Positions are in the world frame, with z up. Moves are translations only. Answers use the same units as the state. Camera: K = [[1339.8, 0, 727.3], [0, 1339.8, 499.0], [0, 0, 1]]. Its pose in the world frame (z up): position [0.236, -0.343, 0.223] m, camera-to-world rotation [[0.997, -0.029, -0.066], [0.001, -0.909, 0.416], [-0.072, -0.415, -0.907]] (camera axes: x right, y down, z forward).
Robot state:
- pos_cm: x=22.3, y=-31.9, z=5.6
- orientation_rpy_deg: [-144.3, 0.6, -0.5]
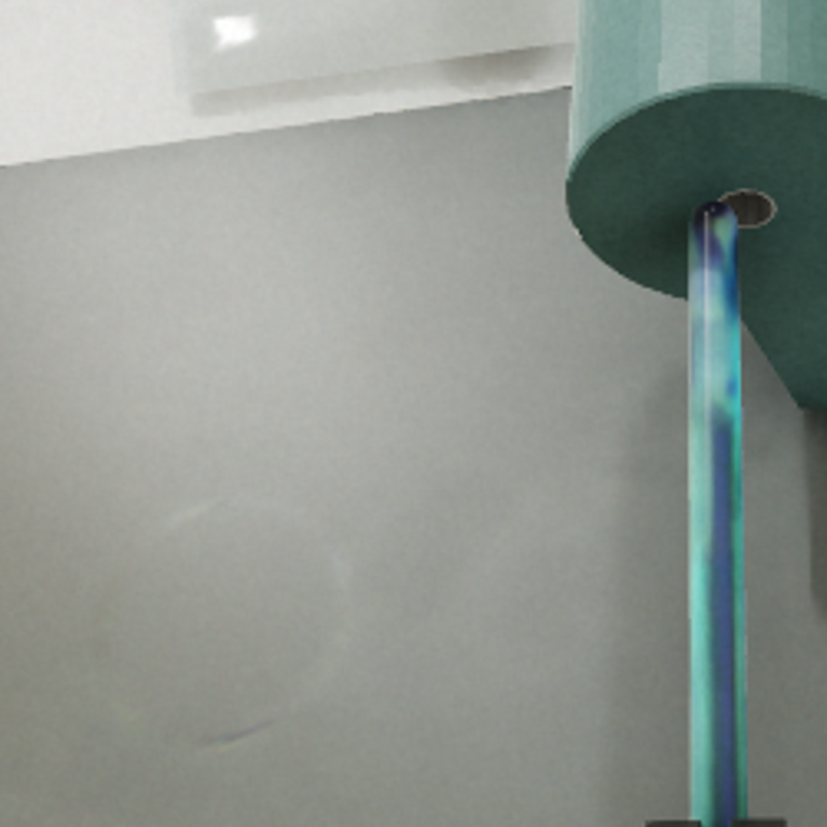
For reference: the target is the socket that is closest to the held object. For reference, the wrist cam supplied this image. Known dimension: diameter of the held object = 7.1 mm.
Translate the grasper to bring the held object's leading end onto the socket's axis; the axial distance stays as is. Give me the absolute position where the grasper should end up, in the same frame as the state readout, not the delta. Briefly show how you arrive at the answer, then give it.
Now at x=22.3, y=-31.9, z=5.6
Move by x=0.5, y=0.0, z=0.0
x: 22.3 + 0.5 = 22.8
y: -31.9 + 0.0 = -31.9
z: 5.6 + 0.0 = 5.6
Final answer: x=22.8, y=-31.9, z=5.6
